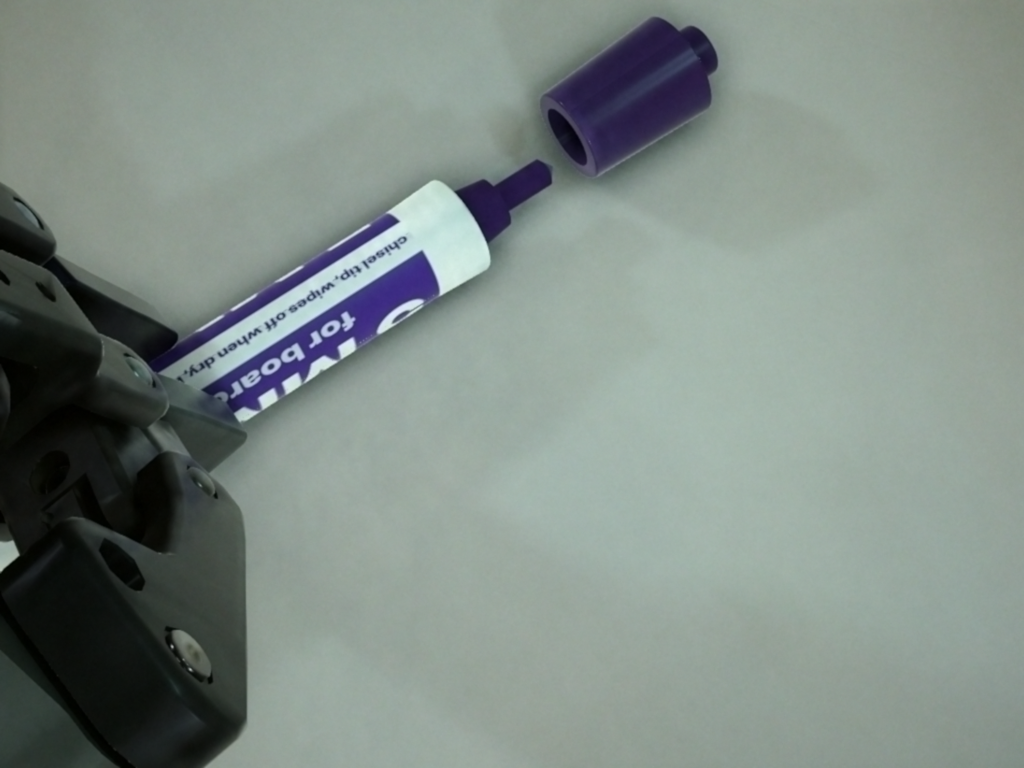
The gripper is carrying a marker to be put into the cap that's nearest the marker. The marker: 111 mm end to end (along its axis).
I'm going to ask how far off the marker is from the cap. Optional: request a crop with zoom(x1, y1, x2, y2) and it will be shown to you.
zoom(410, 70, 650, 310)
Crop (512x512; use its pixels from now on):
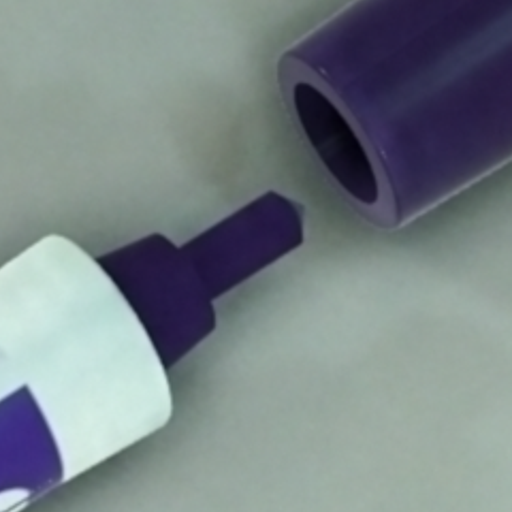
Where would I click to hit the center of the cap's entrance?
(335, 143)
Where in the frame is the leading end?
(304, 205)
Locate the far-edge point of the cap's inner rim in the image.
(318, 155)
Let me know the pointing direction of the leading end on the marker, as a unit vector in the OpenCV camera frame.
[0.80, -0.54, 0.25]
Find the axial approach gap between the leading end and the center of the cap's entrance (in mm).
4.9 mm
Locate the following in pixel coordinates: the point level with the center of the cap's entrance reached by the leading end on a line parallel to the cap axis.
(353, 172)
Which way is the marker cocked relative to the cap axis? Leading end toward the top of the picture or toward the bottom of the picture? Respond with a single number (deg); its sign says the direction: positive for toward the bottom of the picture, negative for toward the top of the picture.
1
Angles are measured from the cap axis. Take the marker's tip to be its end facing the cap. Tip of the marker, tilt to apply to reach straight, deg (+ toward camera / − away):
4°
